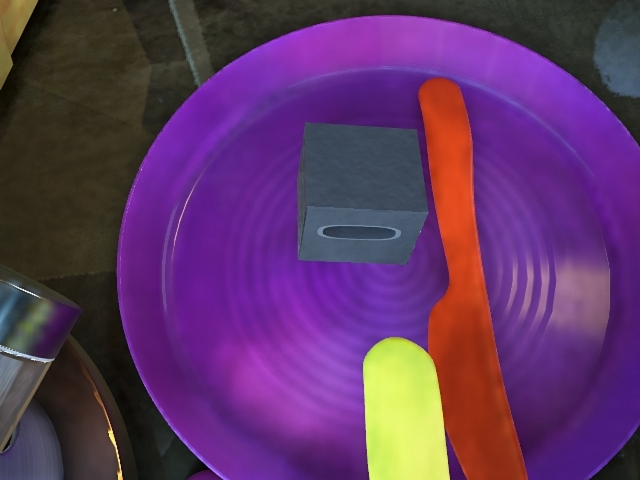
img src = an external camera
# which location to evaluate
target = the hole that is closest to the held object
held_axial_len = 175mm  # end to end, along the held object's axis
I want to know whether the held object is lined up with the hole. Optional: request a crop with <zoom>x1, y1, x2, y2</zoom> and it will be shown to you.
<zoom>250, 180, 550, 480</zoom>
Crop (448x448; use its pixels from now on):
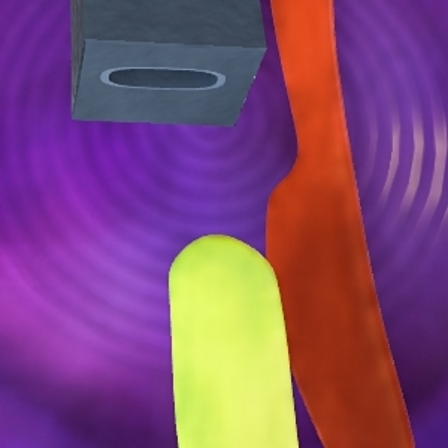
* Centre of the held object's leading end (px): (214, 235)
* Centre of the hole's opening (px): (163, 78)
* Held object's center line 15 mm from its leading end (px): (225, 317)
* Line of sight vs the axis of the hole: 55°
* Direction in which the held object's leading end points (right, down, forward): [-0.07, -0.85, 0.53]
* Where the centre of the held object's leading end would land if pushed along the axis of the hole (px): (201, 88)
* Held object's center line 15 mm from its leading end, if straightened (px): (222, 316)

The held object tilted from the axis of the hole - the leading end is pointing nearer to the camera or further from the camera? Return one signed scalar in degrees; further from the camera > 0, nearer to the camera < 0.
-3

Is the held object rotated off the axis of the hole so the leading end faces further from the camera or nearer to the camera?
Nearer

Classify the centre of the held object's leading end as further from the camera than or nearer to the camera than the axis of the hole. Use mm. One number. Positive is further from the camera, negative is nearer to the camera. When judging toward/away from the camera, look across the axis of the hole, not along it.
4.4

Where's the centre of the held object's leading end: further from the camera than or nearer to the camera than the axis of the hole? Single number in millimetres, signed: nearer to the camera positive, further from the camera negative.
-4.4

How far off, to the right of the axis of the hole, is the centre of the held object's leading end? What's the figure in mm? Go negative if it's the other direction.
7.1

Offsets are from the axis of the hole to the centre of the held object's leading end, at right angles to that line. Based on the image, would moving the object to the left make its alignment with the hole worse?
No
